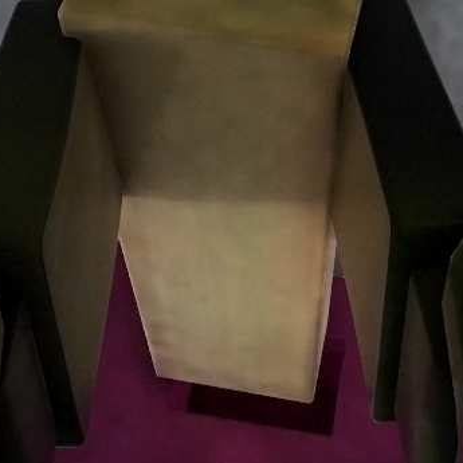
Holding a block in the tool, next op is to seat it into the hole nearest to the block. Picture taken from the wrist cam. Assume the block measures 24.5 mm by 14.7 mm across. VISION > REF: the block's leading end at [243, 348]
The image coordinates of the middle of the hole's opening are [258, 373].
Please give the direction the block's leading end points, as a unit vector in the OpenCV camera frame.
[-0.03, 0.54, 0.84]
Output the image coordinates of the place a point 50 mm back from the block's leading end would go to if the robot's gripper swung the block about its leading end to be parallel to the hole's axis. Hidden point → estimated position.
[236, 149]
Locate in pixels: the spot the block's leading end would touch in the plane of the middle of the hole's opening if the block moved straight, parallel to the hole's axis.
[243, 356]
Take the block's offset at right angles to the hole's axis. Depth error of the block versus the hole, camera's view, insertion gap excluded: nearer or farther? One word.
farther
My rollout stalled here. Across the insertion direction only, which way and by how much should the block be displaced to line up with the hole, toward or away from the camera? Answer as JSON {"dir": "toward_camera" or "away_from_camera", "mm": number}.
{"dir": "toward_camera", "mm": 3.1}
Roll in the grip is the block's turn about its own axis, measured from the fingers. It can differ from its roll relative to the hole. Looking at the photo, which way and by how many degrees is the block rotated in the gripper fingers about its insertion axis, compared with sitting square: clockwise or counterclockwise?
clockwise, 15°
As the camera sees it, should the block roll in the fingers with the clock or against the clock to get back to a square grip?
against the clock
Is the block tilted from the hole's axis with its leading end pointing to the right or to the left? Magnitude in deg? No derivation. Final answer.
right, 1 degree
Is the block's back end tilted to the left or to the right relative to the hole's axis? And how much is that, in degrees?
left, 1 degree
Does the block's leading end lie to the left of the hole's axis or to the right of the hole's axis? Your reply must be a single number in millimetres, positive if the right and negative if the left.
-2.3
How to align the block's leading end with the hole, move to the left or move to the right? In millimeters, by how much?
right, 2.3 mm
